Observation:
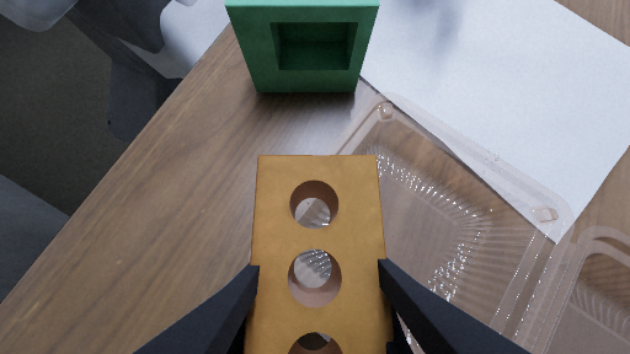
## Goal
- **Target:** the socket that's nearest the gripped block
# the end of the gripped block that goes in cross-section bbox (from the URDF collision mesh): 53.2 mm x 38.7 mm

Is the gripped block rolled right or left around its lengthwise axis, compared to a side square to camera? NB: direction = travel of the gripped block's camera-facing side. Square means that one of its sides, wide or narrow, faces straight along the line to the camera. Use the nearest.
Right
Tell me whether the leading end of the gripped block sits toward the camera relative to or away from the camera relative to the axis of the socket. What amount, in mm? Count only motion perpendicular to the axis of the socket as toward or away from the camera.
Toward, 12.6 mm
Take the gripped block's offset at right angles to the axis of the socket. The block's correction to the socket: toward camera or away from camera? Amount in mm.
Away from camera, 12.6 mm.
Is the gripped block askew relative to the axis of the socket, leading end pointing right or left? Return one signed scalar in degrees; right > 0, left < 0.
+0.5
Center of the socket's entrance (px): (313, 49)
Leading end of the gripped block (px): (316, 168)
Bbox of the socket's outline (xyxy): [269, 22, 358, 70]
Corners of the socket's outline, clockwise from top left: (269, 22), (358, 22), (348, 70), (278, 70)
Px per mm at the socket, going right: 1.4
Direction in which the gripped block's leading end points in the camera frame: [-0.01, -0.96, 0.29]
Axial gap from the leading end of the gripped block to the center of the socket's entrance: 91.1 mm
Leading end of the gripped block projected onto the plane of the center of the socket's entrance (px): (313, 33)
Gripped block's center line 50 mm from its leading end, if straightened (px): (318, 270)
